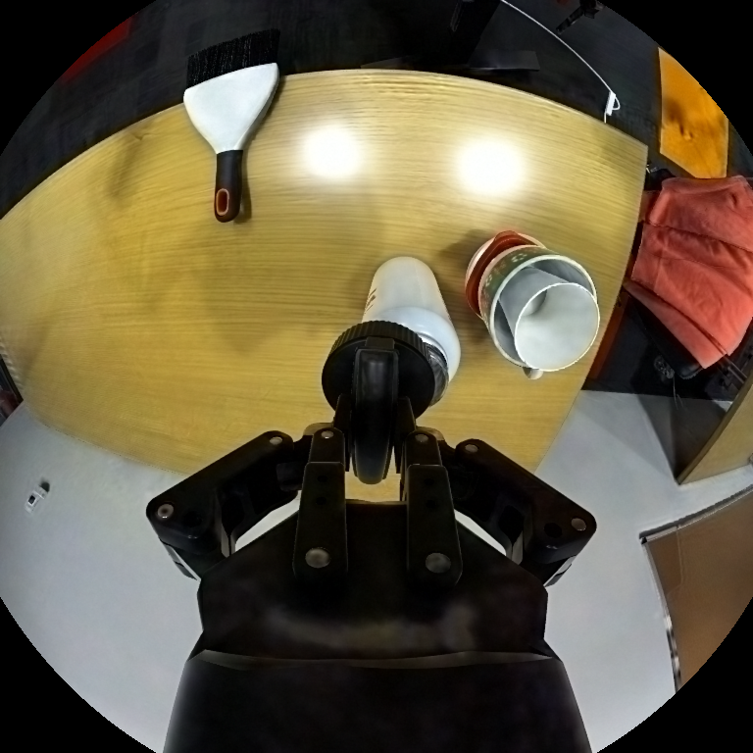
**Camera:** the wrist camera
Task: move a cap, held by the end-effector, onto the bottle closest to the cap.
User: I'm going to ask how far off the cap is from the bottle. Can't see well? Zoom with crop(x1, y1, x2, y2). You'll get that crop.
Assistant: crop(220, 270, 480, 530)
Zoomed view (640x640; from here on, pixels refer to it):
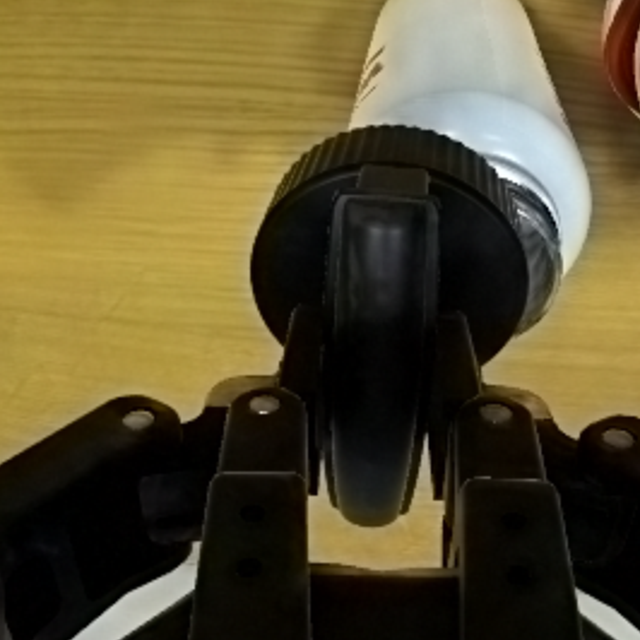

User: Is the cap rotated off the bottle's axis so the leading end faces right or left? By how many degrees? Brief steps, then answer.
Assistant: Leading end at [393, 241]
50 mm back along its center line: [378, 367]
If it were straight, that would be at [380, 371]
The difference has a component of 1.2 px left
At about 4.74 px/mm, that's 1.2 / 4.74 = 0.3 mm
Its back end leans asin(0.3 / 50) = 0° that way
So: 0°

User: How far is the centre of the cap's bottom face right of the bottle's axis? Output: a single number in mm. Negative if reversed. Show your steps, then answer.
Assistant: Leading end at [393, 241], bottle at [467, 279]
Gap along the axis ≈ 20.1 mm
Pushed straight on, it lands at [397, 202]
Its miss has a component of 71.2 px left
Scale that way ≈ 3.37 px/mm
Offset = 71.2 / 3.37 = 21.1 mm
So: -21.1

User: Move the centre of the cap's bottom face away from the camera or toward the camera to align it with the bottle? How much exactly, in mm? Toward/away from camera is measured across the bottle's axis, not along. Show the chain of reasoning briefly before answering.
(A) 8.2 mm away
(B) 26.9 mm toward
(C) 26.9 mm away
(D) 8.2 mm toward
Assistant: Leading end at [393, 241], bottle at [467, 279]
Gap along the axis ≈ 20.1 mm
Pushed straight on, it lands at [397, 202]
Its miss has a component of 75.5 px toward the camera
Scale that way ≈ 2.81 px/mm
Offset = 75.5 / 2.81 = 26.9 mm
So: C

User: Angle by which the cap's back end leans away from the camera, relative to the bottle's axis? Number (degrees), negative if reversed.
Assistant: -1

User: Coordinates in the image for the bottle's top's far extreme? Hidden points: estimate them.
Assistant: [462, 351]

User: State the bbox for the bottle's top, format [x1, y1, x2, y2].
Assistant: [372, 197, 560, 349]

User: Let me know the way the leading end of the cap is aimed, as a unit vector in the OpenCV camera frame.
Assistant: [0.07, -0.56, 0.83]

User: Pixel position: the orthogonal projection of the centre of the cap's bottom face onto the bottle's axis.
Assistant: [468, 321]
